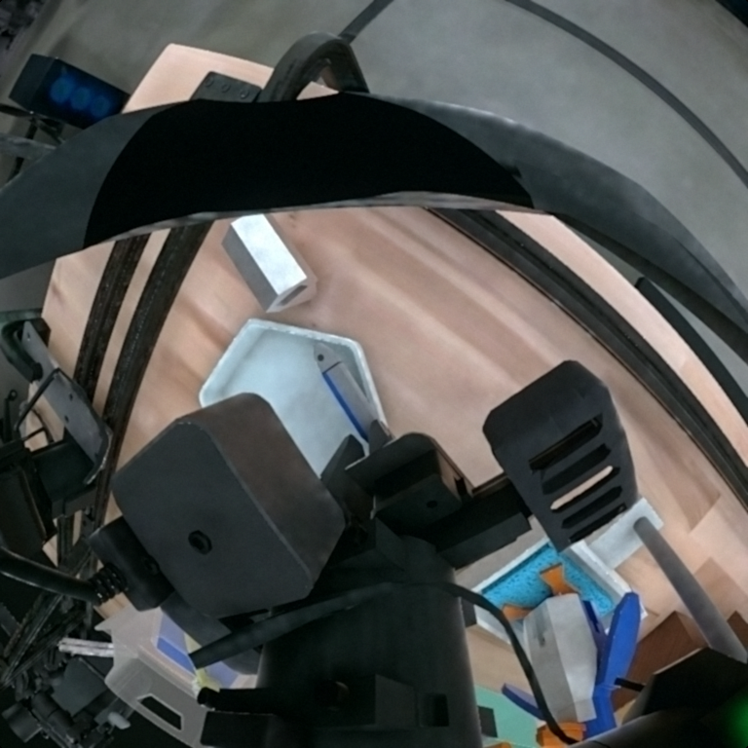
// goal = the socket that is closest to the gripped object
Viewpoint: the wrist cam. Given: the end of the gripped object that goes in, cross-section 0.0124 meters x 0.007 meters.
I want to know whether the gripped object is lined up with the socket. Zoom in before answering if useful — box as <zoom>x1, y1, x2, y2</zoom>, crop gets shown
<zoom>240, 240, 410, 410</zoom>
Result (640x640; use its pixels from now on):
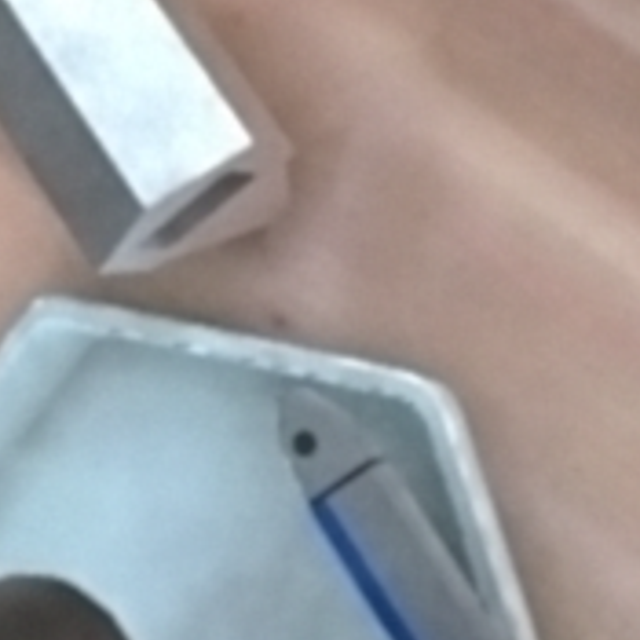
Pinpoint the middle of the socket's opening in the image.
x=197, y=210
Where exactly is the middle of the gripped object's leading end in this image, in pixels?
x=289, y=391
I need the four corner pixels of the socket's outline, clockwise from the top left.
x=131, y=250, x=228, y=169, x=261, y=173, x=169, y=249
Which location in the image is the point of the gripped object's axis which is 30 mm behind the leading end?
x=402, y=570
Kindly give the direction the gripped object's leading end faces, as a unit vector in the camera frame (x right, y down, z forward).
[-0.54, -0.84, 0.04]
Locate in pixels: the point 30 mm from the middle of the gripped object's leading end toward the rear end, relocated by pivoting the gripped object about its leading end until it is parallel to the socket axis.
x=410, y=565
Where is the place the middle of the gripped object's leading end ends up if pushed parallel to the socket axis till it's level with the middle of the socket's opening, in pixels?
x=180, y=233
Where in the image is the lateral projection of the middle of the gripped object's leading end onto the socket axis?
x=308, y=372
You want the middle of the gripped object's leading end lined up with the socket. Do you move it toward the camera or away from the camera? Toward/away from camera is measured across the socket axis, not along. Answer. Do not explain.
toward
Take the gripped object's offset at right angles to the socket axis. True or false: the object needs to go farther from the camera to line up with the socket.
False
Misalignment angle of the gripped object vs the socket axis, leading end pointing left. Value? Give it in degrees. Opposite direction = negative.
-3
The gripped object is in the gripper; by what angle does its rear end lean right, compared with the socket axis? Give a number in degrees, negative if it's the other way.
-3
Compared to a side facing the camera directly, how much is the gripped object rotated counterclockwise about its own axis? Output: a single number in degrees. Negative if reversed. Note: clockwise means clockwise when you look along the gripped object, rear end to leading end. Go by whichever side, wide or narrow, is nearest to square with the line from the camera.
18
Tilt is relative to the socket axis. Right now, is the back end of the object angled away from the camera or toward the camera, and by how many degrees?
Toward the camera, 5 degrees
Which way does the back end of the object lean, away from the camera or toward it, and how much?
Toward the camera, 5 degrees.
